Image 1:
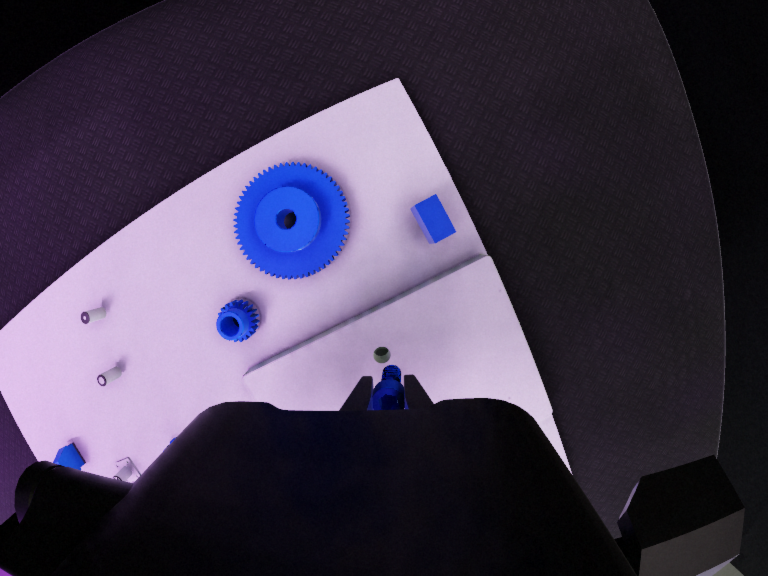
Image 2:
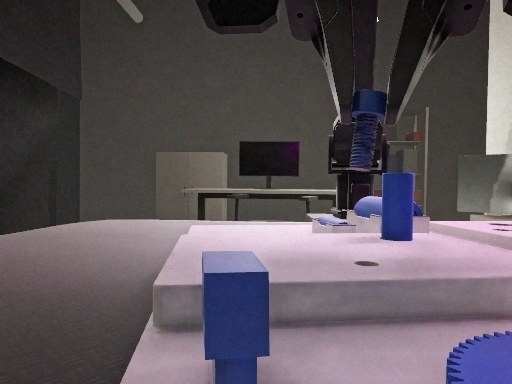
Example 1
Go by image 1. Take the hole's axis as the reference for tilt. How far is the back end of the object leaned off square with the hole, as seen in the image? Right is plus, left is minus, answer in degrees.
-8°
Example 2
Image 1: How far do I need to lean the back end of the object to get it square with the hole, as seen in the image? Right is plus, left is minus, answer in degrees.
8°
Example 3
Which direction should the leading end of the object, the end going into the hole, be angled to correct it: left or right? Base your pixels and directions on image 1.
left
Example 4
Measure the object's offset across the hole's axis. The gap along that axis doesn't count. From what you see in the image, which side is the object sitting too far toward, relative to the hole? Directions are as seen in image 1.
The right
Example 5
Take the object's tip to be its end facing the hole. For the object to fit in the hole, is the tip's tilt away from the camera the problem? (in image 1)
No
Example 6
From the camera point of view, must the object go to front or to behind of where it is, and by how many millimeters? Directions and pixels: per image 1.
To behind, 1.2 mm
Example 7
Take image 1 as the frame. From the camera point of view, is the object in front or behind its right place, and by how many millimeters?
In front, 1.2 mm
